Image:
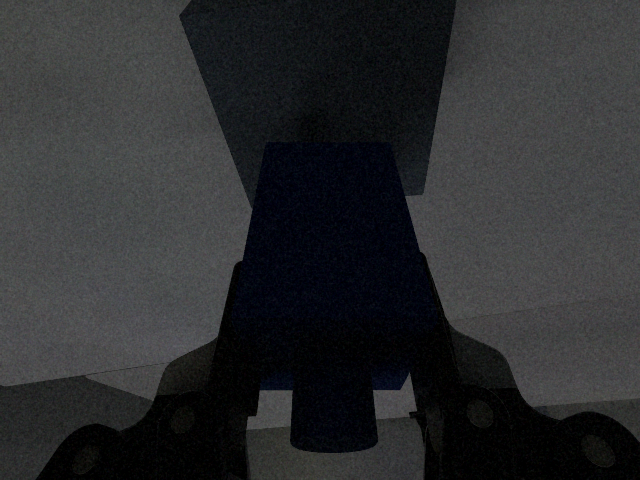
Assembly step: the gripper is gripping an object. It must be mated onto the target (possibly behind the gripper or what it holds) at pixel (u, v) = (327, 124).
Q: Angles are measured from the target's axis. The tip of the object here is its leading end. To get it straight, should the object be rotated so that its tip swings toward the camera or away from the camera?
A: Toward the camera
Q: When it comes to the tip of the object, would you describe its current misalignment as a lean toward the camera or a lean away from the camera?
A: Away
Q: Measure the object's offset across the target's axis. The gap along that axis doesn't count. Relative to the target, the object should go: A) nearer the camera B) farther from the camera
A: A
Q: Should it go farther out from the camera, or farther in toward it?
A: Farther in toward the camera, 14 mm.
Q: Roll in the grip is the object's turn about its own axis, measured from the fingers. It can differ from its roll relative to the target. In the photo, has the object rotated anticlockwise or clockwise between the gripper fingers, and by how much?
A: It has rotated 5° clockwise between the fingers.
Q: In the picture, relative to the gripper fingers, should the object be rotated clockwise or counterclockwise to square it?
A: It should be rotated counterclockwise.
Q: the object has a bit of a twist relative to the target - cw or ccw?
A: cw
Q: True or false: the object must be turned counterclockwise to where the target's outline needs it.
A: True
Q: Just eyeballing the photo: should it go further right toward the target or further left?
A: It should go further right.
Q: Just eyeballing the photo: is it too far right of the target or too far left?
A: It's too far left.
